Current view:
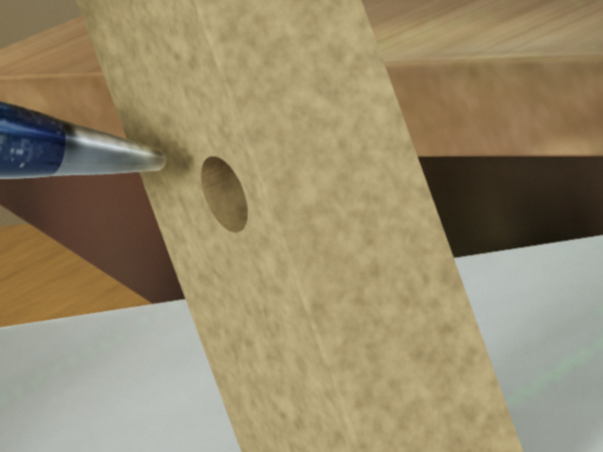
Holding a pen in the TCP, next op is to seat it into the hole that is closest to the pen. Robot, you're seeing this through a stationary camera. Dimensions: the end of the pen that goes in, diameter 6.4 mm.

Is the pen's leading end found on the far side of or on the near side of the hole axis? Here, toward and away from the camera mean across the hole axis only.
far side
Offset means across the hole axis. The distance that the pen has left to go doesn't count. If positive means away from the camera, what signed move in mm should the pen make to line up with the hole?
-2.6 mm
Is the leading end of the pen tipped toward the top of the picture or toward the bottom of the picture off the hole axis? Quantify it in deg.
24° down
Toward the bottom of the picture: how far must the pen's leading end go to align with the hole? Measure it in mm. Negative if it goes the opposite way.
7.9
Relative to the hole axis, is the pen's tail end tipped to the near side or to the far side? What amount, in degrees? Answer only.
7° to the near side
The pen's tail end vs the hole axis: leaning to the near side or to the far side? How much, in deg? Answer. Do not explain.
7° to the near side
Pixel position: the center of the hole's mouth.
(224, 194)
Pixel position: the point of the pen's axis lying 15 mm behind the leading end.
(73, 149)
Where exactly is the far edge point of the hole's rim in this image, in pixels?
(206, 201)
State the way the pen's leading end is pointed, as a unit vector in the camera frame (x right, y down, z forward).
[0.84, 0.08, 0.54]
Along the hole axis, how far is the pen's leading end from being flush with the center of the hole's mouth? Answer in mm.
6.1 mm
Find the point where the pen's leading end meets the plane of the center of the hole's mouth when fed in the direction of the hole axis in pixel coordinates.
(196, 147)
